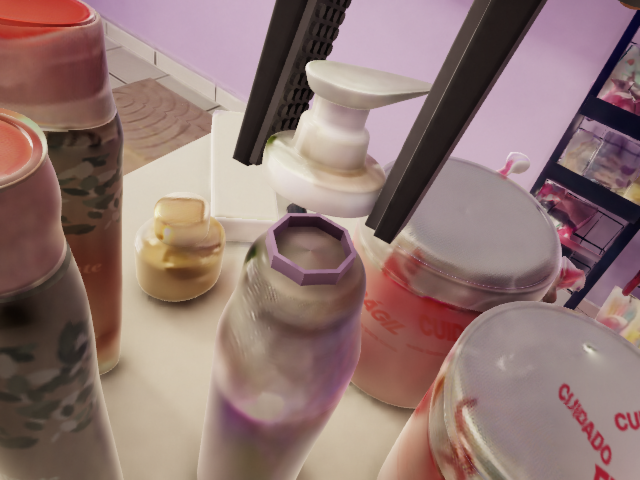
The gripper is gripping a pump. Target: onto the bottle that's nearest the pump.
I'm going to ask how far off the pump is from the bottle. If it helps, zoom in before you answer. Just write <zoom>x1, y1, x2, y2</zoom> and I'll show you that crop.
<zoom>100, 0, 480, 380</zoom>
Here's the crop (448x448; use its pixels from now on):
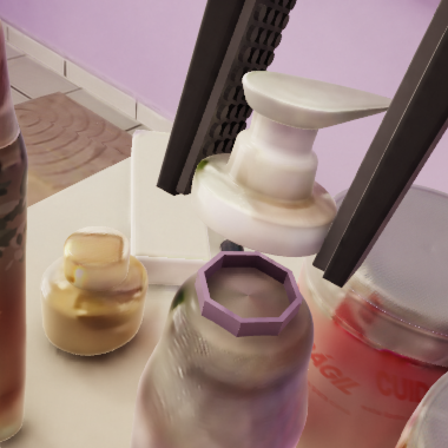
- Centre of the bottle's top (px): (250, 284)
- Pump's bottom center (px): (260, 218)
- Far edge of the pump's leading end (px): (267, 191)
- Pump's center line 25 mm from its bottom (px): (298, 106)
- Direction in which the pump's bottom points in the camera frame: [-0.29, 0.81, 0.50]
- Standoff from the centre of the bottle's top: 23.4 mm
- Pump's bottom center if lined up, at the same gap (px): (272, 207)
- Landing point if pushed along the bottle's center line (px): (240, 296)
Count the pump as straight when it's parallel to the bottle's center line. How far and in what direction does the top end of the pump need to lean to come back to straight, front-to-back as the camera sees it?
11° toward the camera
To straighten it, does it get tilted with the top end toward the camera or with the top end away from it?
Top toward
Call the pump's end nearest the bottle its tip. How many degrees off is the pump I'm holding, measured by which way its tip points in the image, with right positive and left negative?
-3°
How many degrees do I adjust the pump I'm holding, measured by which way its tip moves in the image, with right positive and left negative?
3°
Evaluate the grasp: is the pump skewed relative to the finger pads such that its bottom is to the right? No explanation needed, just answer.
Yes
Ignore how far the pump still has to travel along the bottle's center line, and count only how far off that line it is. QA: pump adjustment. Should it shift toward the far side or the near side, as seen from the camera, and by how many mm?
Far side, 5.1 mm
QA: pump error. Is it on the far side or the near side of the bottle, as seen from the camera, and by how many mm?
Near side, 5.1 mm
